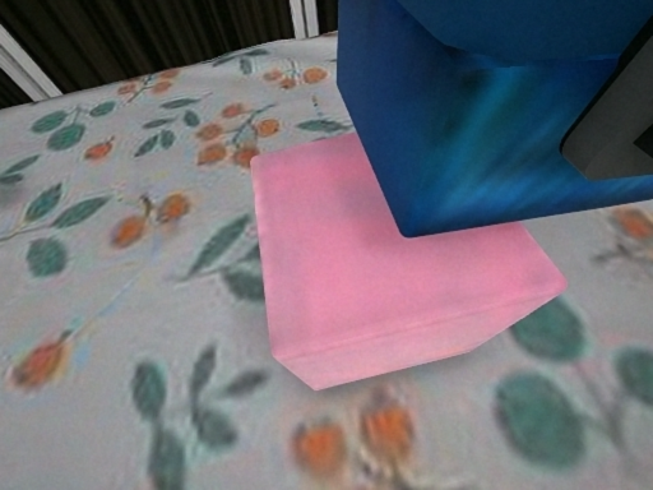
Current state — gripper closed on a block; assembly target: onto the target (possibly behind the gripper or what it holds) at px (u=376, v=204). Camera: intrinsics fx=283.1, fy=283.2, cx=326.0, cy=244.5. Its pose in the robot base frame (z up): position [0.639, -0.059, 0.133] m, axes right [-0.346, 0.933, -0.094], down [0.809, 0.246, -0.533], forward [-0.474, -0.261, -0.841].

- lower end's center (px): [470, 132]
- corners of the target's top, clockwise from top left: [248, 153], [439, 110], [574, 284], [270, 361]
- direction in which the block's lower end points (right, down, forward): [-0.01, 0.57, 0.82]
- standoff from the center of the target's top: 11.0 mm
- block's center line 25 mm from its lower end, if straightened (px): [512, 25]
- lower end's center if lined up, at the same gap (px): [378, 176]
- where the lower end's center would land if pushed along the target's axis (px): [458, 163]

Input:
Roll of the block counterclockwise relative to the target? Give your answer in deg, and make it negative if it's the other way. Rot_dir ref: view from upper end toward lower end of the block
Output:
-1

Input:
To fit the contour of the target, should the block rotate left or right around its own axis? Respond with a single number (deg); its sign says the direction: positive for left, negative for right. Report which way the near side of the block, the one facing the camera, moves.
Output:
-1

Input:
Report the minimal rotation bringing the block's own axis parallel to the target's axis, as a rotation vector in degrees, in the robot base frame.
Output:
[5, 5, 0]

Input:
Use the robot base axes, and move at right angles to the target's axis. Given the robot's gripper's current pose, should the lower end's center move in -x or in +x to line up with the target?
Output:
+x

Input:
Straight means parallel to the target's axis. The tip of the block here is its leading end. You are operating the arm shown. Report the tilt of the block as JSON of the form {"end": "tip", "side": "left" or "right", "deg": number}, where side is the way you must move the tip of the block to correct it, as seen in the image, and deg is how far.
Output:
{"end": "tip", "side": "right", "deg": 5}

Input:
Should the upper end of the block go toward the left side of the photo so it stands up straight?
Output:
Yes

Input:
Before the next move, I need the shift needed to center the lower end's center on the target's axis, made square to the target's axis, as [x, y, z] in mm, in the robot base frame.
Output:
[22.7, -19.9, 0.0]

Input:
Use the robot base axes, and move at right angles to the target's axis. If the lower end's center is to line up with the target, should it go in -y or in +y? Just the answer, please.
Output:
-y

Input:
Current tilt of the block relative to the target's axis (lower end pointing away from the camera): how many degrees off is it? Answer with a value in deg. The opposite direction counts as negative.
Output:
-4

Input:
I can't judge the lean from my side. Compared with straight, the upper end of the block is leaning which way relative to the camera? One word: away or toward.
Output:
away

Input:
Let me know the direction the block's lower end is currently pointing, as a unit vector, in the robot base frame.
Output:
[0.08, -0.08, -0.99]

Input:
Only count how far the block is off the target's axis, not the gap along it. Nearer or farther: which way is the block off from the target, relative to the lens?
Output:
Farther

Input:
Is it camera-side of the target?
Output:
No.
